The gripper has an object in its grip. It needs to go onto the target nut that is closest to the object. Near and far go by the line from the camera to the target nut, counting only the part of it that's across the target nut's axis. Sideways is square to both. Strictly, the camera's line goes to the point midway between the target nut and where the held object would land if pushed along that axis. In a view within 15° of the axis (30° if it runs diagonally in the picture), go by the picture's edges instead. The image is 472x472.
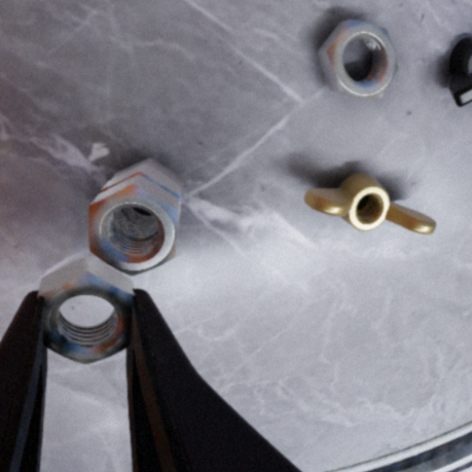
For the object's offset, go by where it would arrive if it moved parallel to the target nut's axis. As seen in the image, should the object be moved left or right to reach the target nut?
Right
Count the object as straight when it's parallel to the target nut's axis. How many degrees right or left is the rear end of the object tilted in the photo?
13° right.
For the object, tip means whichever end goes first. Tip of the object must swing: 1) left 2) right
2
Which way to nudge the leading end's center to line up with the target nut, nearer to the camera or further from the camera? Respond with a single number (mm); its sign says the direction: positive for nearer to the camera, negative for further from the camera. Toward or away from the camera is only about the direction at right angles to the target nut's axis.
18.8
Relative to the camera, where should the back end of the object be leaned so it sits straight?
Away from the camera
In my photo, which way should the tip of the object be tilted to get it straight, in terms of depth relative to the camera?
Toward the camera
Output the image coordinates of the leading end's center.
(86, 300)
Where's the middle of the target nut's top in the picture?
(130, 234)
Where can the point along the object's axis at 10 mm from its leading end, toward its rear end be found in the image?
(86, 319)
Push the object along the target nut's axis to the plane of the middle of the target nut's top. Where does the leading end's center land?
(94, 284)
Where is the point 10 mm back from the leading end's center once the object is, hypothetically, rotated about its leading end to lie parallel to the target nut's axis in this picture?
(75, 321)
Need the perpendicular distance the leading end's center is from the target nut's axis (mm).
19.1 mm
